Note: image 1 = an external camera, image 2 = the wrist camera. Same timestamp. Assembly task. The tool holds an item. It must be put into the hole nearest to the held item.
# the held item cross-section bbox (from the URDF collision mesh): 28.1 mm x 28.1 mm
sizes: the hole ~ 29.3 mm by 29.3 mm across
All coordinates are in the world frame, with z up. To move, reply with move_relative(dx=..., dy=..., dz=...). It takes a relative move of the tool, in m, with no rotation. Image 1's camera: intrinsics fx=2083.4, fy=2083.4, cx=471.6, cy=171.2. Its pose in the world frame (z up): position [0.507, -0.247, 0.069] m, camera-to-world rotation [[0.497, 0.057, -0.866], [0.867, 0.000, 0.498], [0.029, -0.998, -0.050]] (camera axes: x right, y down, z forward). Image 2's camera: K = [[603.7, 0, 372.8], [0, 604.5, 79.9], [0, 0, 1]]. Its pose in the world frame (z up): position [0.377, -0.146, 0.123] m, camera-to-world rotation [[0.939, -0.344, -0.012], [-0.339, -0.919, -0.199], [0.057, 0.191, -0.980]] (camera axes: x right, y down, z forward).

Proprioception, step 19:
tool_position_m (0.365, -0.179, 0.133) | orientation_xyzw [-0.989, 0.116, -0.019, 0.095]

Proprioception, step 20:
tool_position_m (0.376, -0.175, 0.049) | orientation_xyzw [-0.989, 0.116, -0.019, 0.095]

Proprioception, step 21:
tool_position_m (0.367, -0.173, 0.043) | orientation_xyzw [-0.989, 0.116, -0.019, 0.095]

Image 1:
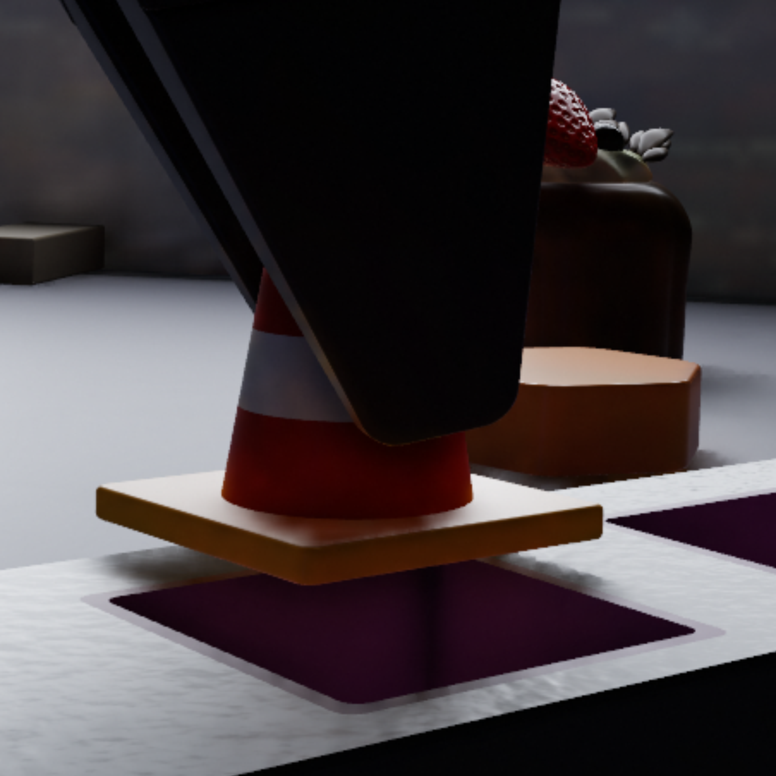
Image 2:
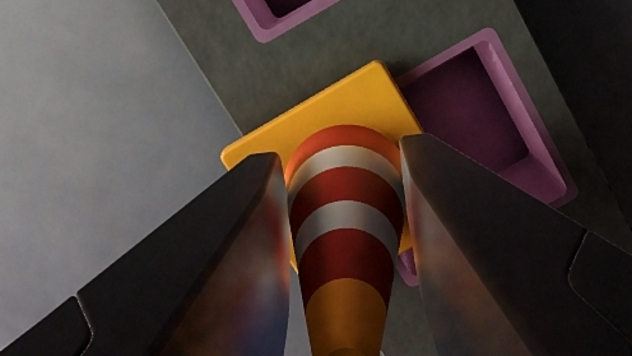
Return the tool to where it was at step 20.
move_relative(dx=0.009, dy=-0.002, dz=0.006)
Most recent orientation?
[-0.989, 0.116, -0.019, 0.095]
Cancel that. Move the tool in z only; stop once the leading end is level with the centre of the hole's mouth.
move_relative(dx=0.000, dy=0.000, dz=-0.002)
